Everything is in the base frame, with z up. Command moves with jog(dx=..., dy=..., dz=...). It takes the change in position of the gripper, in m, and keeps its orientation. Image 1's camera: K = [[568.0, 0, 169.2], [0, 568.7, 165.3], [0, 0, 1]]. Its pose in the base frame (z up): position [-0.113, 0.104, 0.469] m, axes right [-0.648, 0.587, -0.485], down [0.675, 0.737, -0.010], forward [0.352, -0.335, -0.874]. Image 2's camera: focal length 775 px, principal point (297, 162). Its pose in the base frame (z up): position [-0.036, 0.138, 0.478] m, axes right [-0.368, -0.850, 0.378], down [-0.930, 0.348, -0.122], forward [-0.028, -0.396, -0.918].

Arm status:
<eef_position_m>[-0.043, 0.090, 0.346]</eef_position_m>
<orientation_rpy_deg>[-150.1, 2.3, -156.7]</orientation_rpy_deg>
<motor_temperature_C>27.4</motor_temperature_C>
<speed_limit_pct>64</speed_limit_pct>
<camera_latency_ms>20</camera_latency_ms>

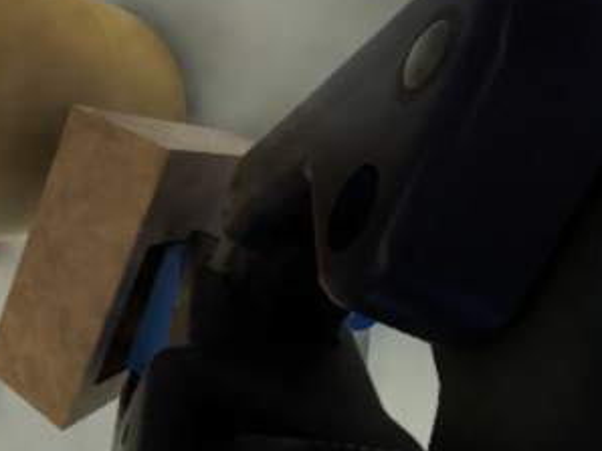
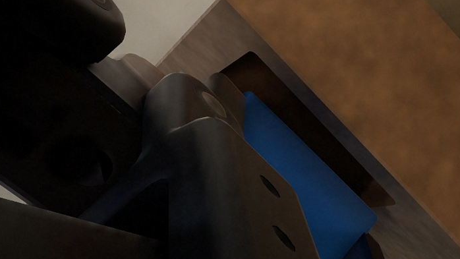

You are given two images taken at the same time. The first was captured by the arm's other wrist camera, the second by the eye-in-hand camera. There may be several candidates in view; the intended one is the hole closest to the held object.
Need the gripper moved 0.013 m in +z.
jog(dx=0.000, dy=0.000, dz=0.013)
